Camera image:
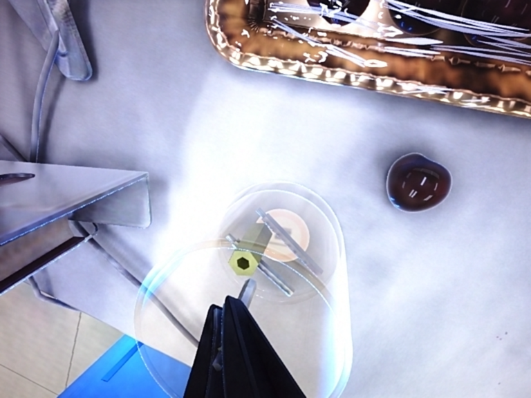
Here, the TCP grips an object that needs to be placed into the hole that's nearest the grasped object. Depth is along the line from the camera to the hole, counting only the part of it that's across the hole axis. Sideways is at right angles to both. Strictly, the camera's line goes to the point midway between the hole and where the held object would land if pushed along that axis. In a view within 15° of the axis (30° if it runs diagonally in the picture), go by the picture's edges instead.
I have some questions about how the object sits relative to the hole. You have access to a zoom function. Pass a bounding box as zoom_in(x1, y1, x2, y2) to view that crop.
zoom_in(200, 230, 300, 330)
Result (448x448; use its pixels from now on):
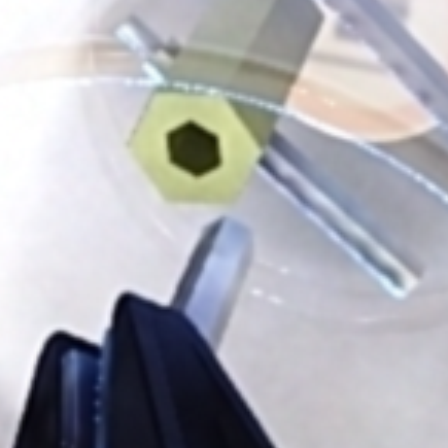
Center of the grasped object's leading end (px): (229, 239)
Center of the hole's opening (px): (193, 149)
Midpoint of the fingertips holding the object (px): (121, 335)
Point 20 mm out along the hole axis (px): (137, 251)
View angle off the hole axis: 32°
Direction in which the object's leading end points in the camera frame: [0.19, -0.32, 0.93]
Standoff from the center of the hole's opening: 11 mm
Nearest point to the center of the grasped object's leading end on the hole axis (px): (164, 201)
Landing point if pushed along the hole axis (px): (254, 185)
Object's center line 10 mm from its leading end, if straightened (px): (203, 297)
